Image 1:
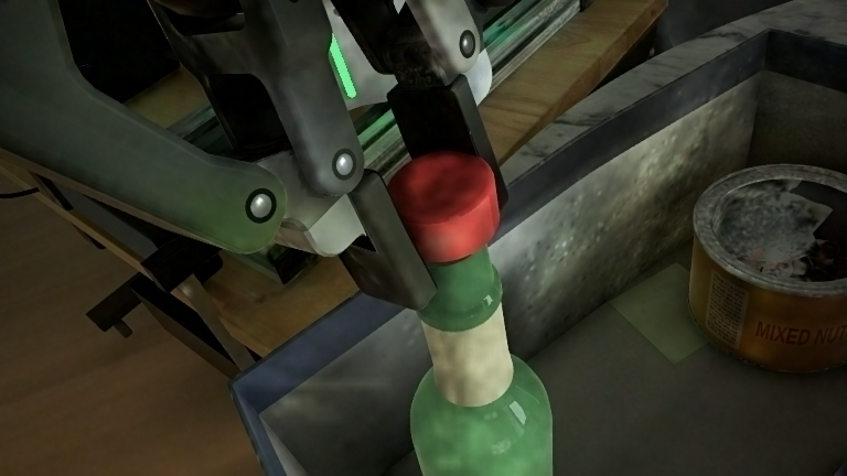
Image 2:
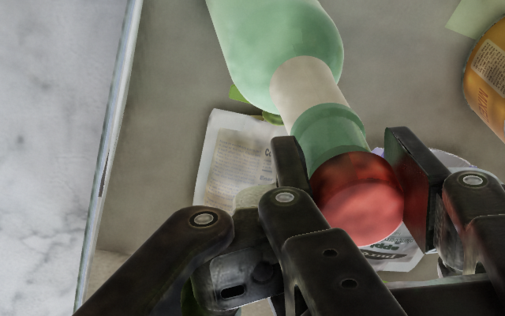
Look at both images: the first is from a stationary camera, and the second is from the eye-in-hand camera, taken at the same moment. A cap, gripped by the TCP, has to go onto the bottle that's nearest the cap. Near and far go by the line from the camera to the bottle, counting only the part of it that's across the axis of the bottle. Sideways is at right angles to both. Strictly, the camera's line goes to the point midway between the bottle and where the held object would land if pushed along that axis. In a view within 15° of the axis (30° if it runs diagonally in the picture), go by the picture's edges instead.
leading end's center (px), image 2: (350, 186)
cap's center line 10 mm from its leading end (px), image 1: (439, 193)
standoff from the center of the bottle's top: 4.2 mm

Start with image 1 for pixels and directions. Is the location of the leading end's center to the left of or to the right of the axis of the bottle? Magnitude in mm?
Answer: right, 2.0 mm
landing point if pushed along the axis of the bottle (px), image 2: (347, 178)
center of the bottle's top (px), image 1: (442, 236)
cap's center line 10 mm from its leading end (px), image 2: (359, 208)

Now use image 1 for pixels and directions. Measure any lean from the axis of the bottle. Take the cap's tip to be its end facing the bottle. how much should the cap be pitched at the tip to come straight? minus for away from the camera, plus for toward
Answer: +2°

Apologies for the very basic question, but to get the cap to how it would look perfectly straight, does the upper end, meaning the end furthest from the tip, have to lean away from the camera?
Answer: Yes
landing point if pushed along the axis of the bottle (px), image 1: (450, 235)
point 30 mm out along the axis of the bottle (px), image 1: (415, 138)
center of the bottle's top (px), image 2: (343, 174)
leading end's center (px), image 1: (447, 223)
